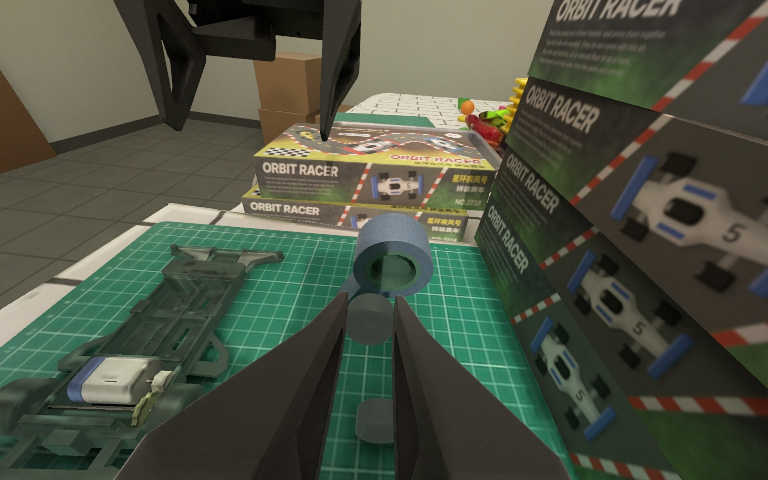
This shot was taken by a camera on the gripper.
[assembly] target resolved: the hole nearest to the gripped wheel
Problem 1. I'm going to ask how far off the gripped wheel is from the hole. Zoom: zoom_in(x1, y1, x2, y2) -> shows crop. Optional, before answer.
zoom_in(290, 240, 450, 400)
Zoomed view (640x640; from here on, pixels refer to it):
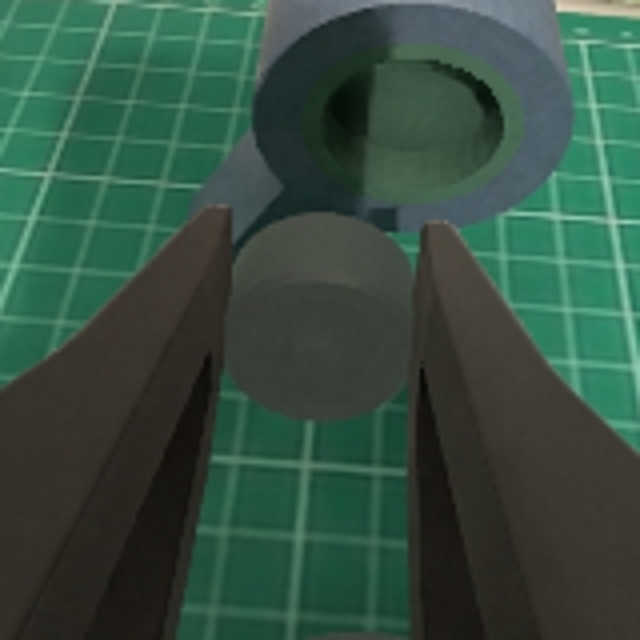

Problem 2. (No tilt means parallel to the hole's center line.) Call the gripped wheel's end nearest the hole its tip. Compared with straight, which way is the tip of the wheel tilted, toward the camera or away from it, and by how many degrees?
Away from the camera, 11.4°

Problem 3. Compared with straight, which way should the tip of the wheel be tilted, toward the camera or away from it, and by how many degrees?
Toward the camera, 11.4°

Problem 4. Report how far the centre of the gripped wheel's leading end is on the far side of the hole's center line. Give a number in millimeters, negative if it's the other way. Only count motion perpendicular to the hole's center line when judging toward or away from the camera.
2.1

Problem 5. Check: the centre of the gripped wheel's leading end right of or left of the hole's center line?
left

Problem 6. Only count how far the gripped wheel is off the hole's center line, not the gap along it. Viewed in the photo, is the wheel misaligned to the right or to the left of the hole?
Left
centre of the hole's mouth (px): [412, 128]
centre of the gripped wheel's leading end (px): [324, 283]
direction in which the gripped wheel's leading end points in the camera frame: [0.01, -0.44, 0.90]
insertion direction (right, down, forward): [0.02, -0.61, 0.79]
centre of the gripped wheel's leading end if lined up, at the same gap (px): [414, 274]
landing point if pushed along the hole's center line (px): [333, 137]
